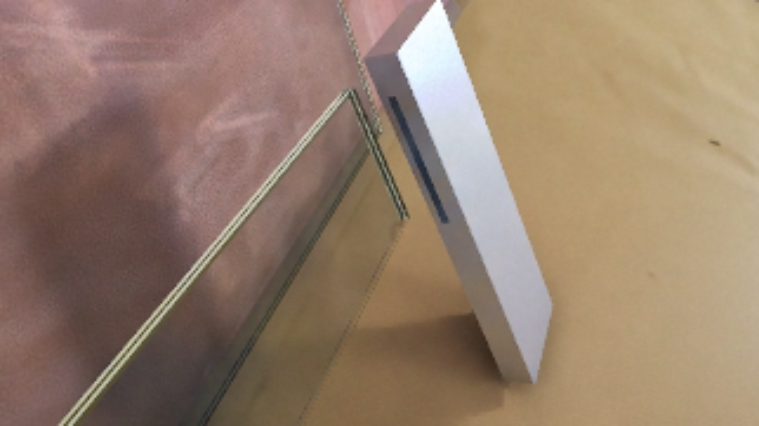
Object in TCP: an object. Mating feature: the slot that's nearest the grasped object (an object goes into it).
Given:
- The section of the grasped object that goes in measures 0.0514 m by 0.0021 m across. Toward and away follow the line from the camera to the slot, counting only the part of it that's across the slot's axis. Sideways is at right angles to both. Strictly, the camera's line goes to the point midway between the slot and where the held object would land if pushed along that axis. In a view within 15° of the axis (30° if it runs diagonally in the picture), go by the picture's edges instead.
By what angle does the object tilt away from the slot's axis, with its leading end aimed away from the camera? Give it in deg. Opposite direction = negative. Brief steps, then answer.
If it were straight, the object would be seen about 46° from end-on
It's seen about 45° from end-on
Its back end leans 46 - 45 = 1° towards the camera, so its leading end points away from the camera
Answer: 1
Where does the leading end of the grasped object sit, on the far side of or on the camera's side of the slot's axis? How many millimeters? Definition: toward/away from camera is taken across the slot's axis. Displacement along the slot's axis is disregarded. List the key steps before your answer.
Leading end at (381, 153), slot at (420, 163)
Gap along the axis ≈ 8.2 mm
Pushed straight in, it lands at (390, 138)
Its miss has a component of 6.3 px towards the camera
Scale that way ≈ 2.17 px/mm
Offset = 6.3 / 2.17 = 2.9 mm
Answer: Camera's side, 2.9 mm
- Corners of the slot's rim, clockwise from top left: (387, 97), (395, 96), (449, 223), (442, 223)
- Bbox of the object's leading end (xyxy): [348, 86, 411, 214]
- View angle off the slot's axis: 45°
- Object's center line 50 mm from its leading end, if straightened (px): (306, 271)
